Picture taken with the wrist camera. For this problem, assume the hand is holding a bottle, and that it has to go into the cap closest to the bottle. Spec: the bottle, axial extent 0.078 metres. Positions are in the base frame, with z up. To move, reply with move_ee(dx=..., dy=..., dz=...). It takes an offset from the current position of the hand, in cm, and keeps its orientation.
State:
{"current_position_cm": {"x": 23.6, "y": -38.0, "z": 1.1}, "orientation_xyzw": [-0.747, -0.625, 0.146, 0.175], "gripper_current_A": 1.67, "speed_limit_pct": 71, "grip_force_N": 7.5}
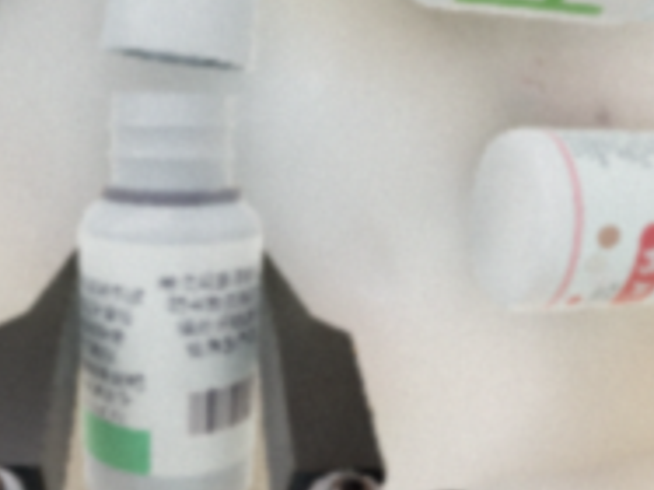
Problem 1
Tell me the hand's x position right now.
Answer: 23.6 cm
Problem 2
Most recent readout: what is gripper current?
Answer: 1.67 A
